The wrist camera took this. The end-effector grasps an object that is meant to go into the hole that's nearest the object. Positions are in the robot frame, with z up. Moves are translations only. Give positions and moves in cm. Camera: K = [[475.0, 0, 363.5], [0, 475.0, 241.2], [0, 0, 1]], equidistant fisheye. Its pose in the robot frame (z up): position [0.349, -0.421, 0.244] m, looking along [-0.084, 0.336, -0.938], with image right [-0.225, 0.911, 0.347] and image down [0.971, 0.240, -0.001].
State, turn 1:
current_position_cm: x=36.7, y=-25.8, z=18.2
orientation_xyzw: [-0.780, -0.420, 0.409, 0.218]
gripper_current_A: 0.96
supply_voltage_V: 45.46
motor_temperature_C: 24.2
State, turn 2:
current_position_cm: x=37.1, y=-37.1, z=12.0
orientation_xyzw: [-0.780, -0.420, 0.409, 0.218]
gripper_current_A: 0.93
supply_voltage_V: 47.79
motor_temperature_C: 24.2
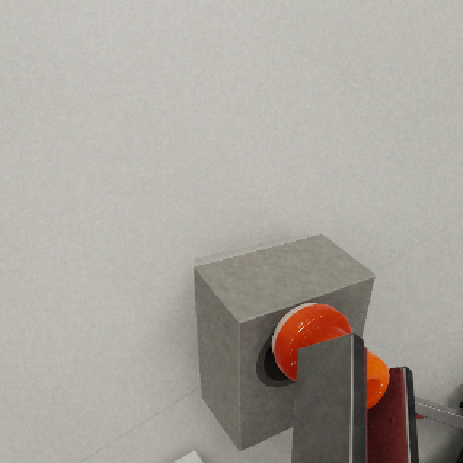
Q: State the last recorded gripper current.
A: 0.93 A
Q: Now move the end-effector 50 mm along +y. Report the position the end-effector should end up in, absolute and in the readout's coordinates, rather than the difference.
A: x=37.1, y=-32.1, z=12.0
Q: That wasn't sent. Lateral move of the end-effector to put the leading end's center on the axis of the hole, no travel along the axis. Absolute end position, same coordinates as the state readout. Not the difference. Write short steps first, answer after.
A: Now at x=37.1, y=-37.1, z=12.0
Move by x=0.9, y=0.4, z=-0.7
x: 37.1 + 0.9 = 38.0
y: -37.1 + 0.4 = -36.7
z: 12.0 - 0.7 = 11.3
So: x=38.0, y=-36.7, z=11.3
